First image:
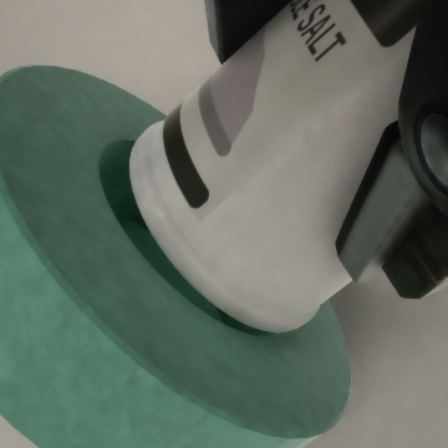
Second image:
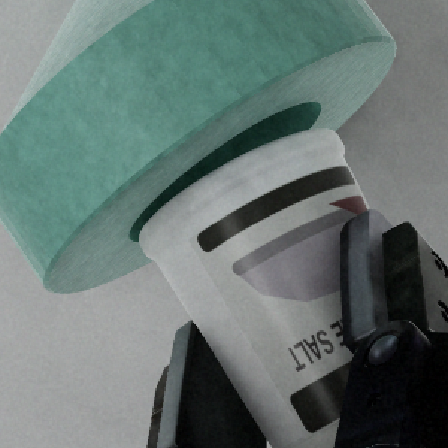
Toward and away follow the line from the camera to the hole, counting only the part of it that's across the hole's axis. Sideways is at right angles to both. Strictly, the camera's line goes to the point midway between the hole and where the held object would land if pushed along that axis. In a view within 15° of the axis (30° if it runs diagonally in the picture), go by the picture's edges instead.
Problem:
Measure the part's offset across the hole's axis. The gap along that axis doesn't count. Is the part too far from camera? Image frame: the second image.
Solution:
Yes

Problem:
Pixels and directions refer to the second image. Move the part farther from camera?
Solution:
No

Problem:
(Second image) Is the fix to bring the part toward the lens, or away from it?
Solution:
Toward the lens, 3.2 mm.

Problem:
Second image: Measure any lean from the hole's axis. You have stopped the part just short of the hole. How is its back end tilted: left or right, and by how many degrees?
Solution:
Left, 6°
